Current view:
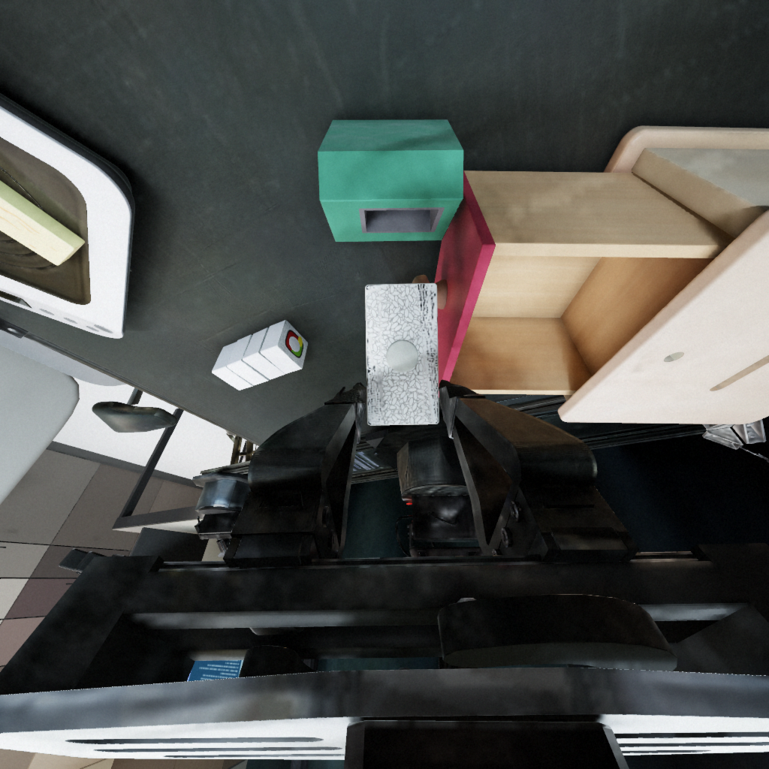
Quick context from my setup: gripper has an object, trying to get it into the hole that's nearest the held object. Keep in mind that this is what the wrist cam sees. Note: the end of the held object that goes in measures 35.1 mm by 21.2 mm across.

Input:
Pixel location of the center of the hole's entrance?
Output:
[400, 221]
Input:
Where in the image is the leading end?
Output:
[400, 288]
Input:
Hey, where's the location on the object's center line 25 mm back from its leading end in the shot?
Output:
[400, 337]
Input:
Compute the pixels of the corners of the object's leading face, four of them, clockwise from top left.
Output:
[365, 284], [437, 282], [430, 292], [368, 294]
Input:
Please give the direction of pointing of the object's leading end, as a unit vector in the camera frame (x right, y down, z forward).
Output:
[-0.02, -1.00, -0.10]
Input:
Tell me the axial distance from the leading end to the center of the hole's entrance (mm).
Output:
34.6
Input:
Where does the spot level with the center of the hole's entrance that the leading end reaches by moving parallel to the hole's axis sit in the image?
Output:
[399, 219]
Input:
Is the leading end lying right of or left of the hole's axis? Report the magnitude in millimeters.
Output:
0.5 mm left
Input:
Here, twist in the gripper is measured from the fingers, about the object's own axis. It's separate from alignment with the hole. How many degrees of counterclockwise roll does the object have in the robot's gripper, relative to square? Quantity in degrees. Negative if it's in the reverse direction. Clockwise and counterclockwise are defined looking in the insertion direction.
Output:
0
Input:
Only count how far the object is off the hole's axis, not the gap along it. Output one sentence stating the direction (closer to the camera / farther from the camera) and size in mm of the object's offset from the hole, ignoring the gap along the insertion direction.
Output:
The object is 2.4 mm closer to the camera.
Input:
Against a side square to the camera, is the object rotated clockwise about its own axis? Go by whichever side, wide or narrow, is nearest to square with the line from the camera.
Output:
Yes
